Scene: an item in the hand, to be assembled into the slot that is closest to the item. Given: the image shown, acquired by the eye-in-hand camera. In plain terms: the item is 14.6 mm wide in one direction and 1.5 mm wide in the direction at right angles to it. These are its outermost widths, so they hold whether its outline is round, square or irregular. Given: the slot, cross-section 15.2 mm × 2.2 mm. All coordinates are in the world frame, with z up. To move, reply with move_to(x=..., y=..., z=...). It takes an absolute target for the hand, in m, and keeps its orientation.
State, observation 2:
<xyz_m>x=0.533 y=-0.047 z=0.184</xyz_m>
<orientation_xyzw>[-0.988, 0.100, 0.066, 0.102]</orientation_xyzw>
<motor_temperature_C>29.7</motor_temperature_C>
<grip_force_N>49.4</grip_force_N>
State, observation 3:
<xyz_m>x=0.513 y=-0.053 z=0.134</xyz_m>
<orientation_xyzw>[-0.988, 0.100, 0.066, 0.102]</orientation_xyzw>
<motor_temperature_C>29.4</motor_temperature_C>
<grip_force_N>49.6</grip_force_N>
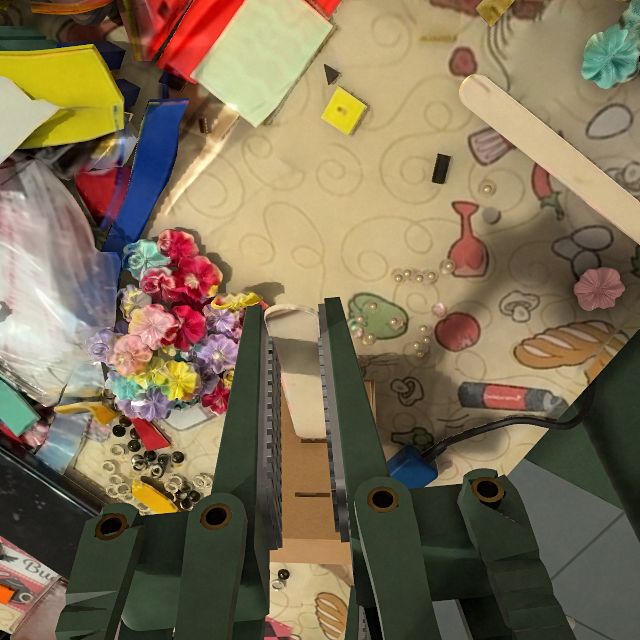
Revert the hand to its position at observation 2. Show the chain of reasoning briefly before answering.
Now at x=0.513 y=-0.053 z=0.134
Move by x=0.020 y=0.006 z=0.050
x: 0.513 + 0.020 = 0.533
y: -0.053 + 0.006 = -0.047
z: 0.134 + 0.050 = 0.184
=> move_to(x=0.533, y=-0.047, z=0.184)
